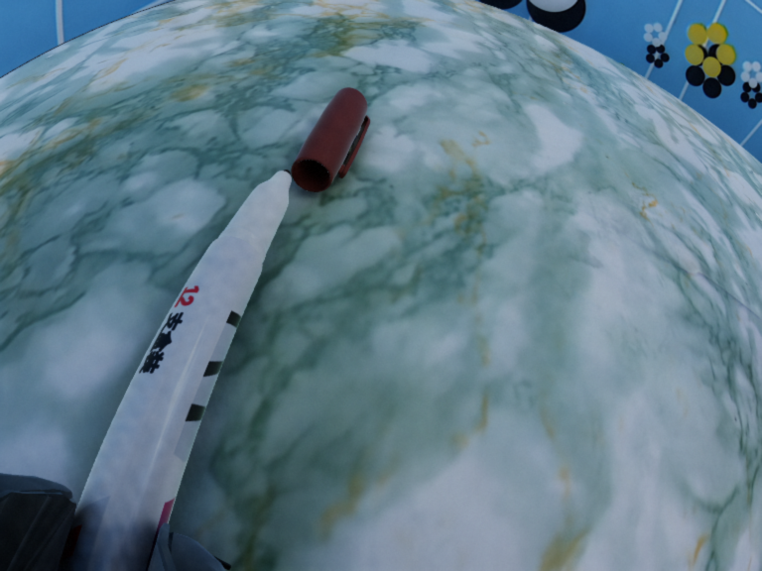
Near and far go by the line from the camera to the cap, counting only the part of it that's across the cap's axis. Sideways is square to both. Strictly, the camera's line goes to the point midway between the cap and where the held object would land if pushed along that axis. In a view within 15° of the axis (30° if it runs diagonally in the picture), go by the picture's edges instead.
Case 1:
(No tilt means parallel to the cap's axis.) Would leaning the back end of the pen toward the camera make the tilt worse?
Yes
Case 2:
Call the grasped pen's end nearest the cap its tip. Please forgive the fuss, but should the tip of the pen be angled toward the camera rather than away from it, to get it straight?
Yes
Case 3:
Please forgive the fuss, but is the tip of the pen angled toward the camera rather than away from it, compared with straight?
No
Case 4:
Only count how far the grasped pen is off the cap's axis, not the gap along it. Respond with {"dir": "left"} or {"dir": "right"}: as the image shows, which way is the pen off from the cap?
{"dir": "left"}
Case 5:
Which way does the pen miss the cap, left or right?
left
